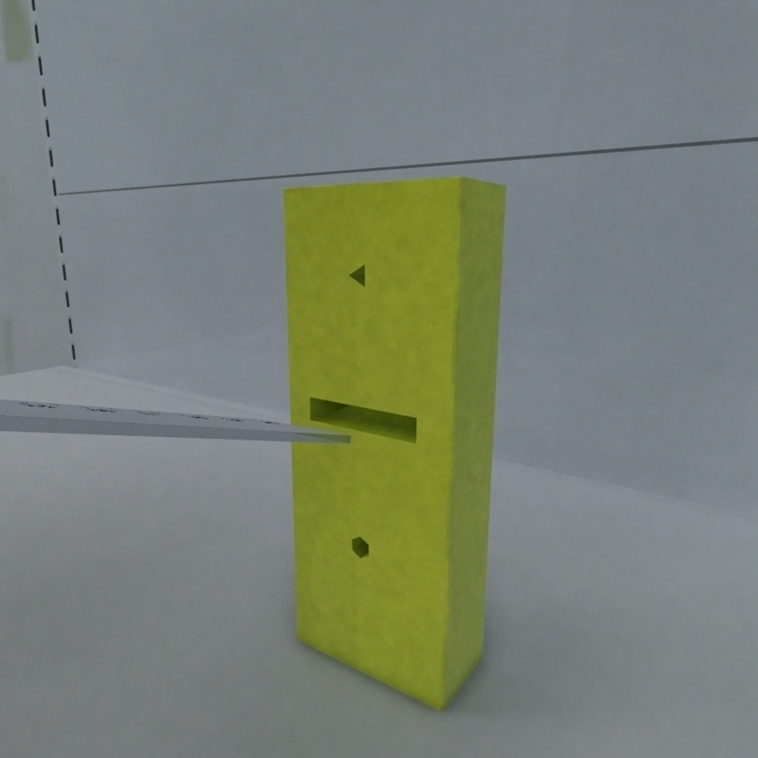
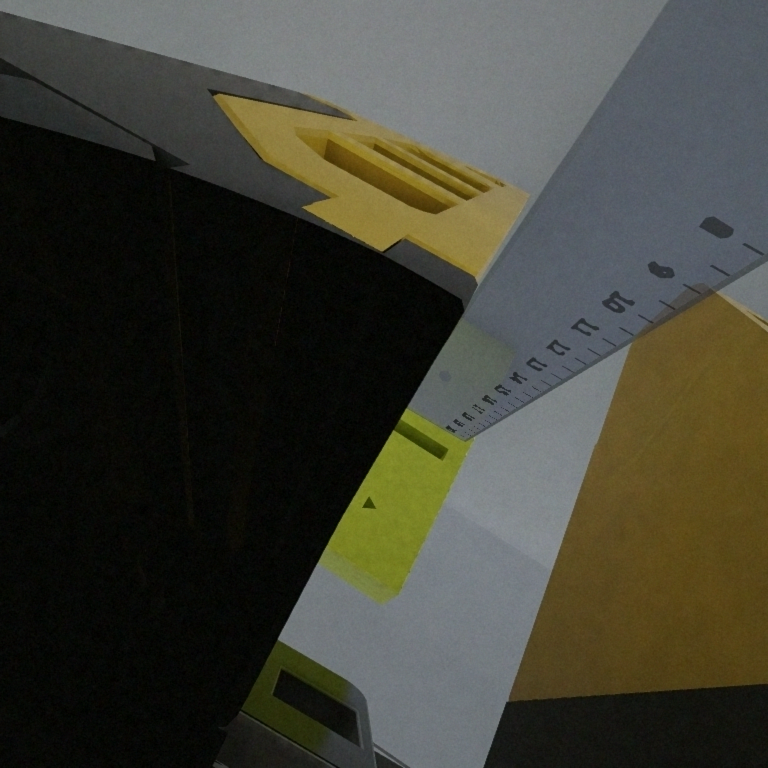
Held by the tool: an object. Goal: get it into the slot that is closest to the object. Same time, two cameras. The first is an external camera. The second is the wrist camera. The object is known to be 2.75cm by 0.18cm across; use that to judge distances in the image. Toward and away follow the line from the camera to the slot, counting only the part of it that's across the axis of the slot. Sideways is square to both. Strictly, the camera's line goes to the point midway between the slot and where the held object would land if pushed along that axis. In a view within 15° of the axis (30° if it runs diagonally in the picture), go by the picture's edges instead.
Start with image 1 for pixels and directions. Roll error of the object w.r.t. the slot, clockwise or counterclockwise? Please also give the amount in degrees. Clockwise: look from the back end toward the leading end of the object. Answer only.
3 degrees counterclockwise
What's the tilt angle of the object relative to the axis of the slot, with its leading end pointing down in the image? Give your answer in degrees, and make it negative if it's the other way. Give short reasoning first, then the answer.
Leading end at (303, 431)
50 mm back along its center line: (90, 418)
If it were straight, that would be at (91, 512)
The difference has a component of 87.2 px up in the image
At about 6.37 px/mm, that's 87.2 / 6.37 = 13.7 mm
Its back end leans asin(13.7 / 50) = 16° that way, so its leading end points down in the image
Final answer: 16
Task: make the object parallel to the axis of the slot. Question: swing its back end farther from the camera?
yes
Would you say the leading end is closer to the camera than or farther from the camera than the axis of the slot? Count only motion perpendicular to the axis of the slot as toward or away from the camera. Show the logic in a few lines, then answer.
Image 1: leading end at (303, 431), slot at (359, 419)
Image 2: leading end at (433, 421), slot at (411, 433)
Let g be the gap along the axis, d the offset away from image 1's camera, and s the offset downward in image 1
s ≈ -2.2 mm
In image 1 it looks 12.8 mm out along the axis: 0.64 g + 0.77 d + 0.01 s = 12.8
In image 2 it looks 4.3 mm across the axis (right is positive): 0.87 d - 0.5 s = 4.3
Solving: g = 15.6 mm, d = 3.7 mm
Final answer: farther
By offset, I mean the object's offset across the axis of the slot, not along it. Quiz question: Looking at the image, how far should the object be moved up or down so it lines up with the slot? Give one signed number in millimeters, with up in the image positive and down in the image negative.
-2.2 mm
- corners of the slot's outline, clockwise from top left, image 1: (309, 396), (416, 417), (416, 443), (310, 420)
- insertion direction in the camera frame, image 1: [0.56, -0.18, 0.80]
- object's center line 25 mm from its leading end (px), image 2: (452, 404)
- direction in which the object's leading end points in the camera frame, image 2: [-0.13, 0.29, 0.95]
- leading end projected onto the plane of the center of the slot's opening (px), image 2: (420, 439)
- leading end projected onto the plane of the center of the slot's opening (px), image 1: (345, 414)
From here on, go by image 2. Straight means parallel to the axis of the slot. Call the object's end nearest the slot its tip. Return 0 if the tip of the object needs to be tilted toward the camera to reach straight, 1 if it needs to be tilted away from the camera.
0
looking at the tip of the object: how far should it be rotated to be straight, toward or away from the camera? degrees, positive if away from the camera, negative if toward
-17°
